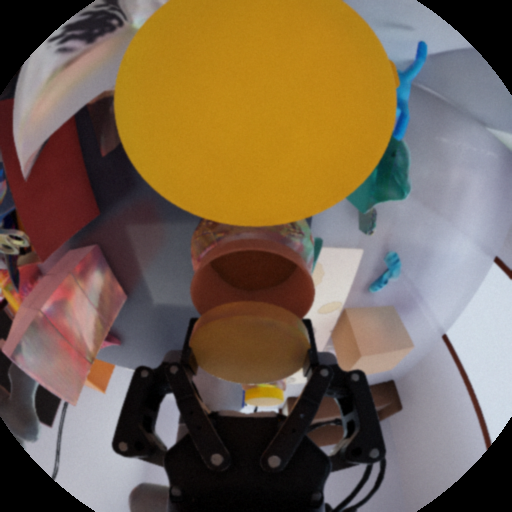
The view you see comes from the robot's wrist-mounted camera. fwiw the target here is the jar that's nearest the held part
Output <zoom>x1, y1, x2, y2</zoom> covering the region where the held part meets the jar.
<zoom>140, 200, 360, 420</zoom>
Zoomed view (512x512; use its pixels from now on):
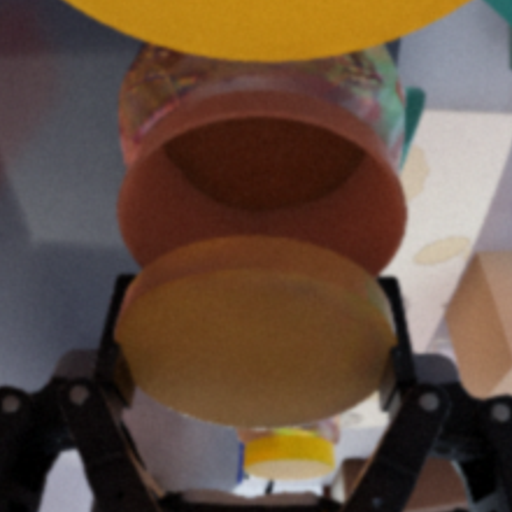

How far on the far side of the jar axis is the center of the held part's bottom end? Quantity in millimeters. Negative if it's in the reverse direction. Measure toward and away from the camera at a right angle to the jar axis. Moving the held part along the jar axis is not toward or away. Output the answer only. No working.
34.3

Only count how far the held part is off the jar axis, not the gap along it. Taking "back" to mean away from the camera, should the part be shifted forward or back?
forward

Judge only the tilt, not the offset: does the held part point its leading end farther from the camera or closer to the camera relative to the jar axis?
Farther

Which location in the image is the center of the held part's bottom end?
[256, 337]

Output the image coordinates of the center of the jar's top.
[261, 235]

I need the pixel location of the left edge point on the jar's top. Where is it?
[118, 227]

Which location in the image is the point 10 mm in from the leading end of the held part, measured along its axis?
[255, 364]

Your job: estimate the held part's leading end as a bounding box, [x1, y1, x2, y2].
[122, 236, 391, 402]

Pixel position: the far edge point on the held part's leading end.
[254, 402]

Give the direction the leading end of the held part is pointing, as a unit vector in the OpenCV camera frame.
[0.01, -0.47, 0.88]

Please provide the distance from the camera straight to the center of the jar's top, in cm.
12.3 cm

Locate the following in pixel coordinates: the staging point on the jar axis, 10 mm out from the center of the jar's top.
[260, 265]

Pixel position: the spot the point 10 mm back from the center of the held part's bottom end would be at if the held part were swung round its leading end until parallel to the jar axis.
[255, 366]

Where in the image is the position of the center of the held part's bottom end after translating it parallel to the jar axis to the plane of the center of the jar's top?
[257, 311]

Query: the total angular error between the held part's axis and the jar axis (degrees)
7
